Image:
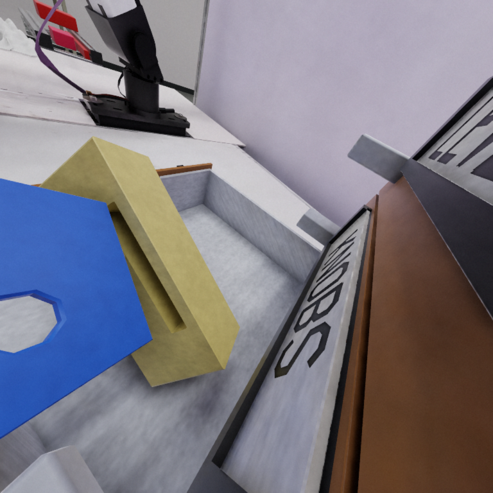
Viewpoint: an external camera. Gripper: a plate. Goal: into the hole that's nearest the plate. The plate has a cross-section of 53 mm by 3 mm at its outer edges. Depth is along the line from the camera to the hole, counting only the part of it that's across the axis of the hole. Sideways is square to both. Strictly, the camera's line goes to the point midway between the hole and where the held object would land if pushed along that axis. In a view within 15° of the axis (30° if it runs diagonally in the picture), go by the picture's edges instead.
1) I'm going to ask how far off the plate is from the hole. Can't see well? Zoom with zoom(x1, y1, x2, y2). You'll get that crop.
zoom(0, 120, 250, 370)
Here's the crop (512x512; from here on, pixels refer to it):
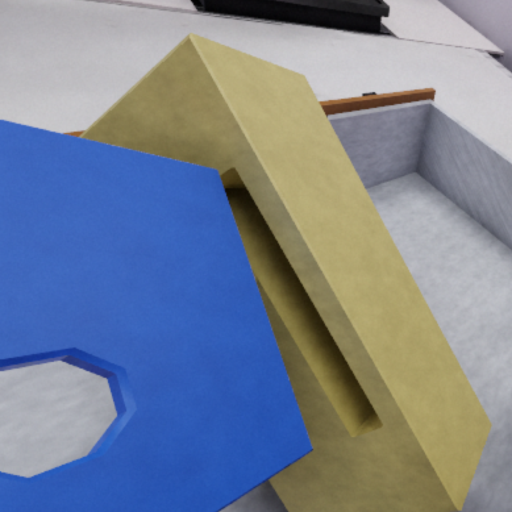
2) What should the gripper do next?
Swing the plate's back end 13 deg down in the image, pivoting on its leading end. Move the plate 0.004 m down in the image. Then slide it straight in.
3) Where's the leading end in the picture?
[258, 305]
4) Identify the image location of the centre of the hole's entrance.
[296, 310]
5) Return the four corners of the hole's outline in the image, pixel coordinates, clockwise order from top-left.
[203, 187], [233, 165], [384, 426], [351, 438]
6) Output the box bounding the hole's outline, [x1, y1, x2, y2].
[203, 165, 384, 438]
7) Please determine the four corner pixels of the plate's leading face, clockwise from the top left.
[207, 176], [218, 168], [314, 449], [301, 454]
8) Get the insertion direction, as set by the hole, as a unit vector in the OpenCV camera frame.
[0.20, -0.22, 0.95]
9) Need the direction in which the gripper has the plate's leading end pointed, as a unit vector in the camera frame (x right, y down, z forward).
[0.27, 0.00, 0.96]
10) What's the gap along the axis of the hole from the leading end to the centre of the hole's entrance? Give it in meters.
0.008 m
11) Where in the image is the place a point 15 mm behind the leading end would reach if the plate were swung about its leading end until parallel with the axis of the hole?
[162, 343]
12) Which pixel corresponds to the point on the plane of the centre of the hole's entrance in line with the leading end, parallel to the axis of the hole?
[294, 291]
